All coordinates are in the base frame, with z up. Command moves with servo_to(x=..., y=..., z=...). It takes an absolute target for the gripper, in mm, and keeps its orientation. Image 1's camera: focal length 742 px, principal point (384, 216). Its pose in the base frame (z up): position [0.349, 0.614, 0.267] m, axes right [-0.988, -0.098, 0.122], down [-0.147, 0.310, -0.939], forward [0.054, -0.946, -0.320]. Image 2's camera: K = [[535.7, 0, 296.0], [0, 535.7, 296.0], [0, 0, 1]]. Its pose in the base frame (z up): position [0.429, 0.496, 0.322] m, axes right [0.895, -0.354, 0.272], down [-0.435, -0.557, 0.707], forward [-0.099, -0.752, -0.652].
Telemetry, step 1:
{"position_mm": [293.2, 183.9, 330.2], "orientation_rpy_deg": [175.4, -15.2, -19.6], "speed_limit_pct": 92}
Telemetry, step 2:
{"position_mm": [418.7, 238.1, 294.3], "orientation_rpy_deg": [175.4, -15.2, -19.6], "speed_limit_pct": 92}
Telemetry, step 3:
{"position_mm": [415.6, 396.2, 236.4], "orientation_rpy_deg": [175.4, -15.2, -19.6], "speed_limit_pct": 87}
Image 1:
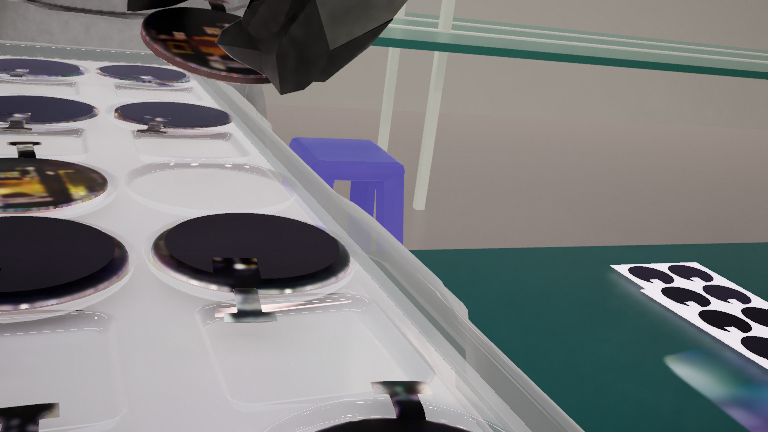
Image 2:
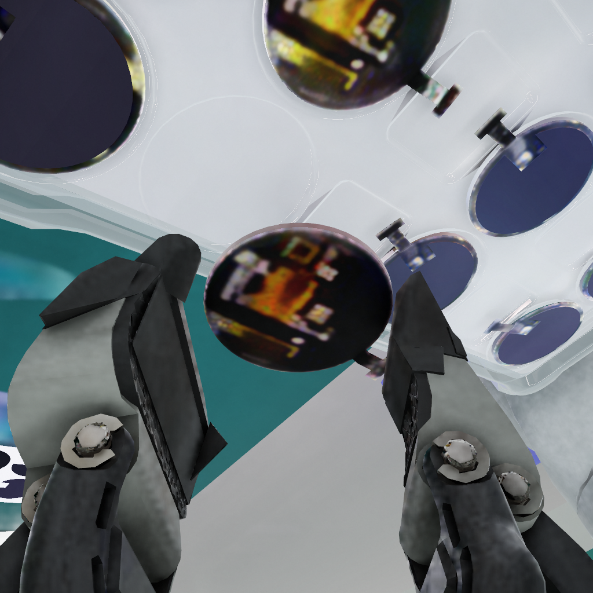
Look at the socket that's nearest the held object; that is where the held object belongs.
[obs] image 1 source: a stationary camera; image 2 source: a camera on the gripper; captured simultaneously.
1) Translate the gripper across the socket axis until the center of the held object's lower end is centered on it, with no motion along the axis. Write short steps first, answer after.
Now at [415.6, 396.2, 236.4]
Move by [-3.6, 13.3, 0.0]
x: 415.6 - 3.6 = 412.0
y: 396.2 + 13.3 = 409.5
z: 236.4 + 0.0 = 236.4
Answer: servo_to(x=412.0, y=409.5, z=236.4)
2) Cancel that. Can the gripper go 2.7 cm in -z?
servo_to(x=415.6, y=396.2, z=209.4)
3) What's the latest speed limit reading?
87%
